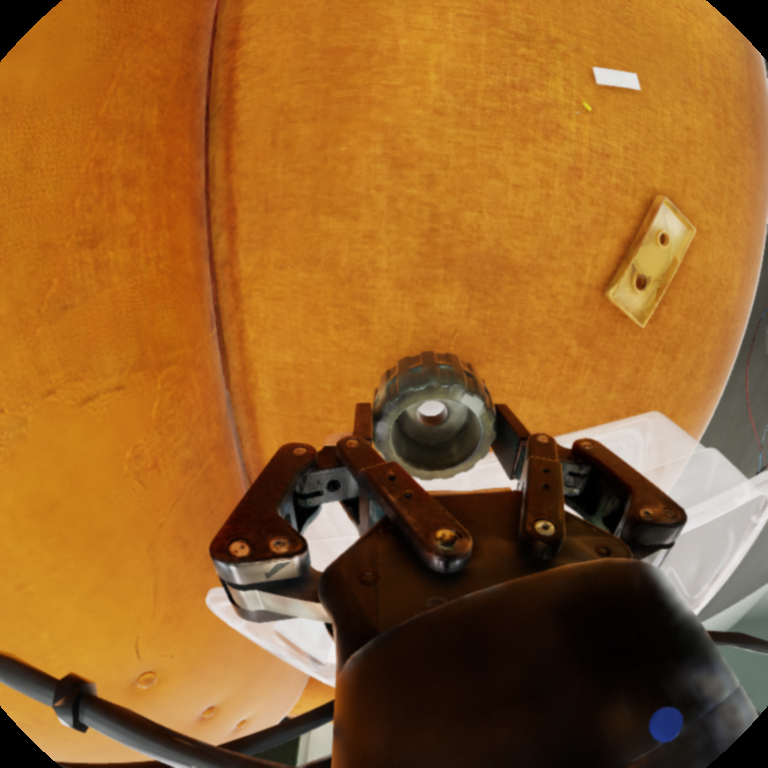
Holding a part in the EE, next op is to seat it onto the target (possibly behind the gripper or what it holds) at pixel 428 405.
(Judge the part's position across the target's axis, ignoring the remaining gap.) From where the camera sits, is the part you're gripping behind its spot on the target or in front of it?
In front

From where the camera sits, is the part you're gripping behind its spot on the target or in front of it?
In front

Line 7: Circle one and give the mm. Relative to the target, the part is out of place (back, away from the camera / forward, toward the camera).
Forward, toward the camera, 11 mm

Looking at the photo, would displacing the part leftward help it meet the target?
Yes
